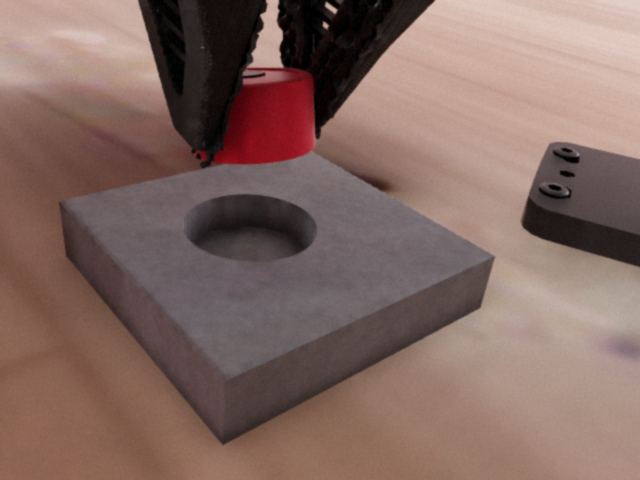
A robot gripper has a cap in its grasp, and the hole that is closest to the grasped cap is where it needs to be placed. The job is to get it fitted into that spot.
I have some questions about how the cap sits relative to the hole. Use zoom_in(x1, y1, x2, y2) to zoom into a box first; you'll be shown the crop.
zoom_in(100, 0, 390, 290)
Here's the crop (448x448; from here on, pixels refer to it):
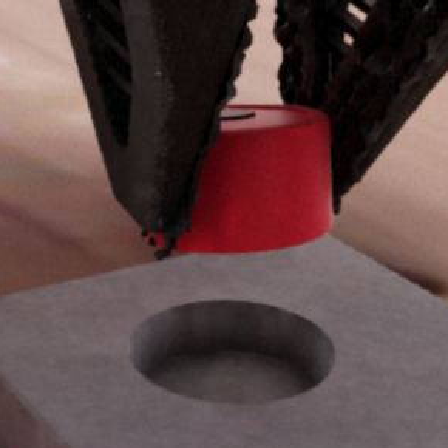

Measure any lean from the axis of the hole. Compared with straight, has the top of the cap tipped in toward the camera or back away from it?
It has tipped 8 degrees back away from the camera.

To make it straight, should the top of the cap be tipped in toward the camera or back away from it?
It should be tipped 8 degrees in toward the camera.

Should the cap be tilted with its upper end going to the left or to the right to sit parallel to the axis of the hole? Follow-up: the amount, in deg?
Right, 7°
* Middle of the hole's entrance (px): (233, 347)
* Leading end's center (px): (239, 229)
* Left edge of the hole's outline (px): (127, 341)
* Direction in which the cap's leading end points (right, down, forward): [0.03, 0.92, 0.39]
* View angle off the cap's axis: 76°

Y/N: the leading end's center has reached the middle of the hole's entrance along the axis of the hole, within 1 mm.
No
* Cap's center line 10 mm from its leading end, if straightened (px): (242, 173)
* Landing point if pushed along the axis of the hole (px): (234, 345)
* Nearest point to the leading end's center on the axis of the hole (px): (238, 230)
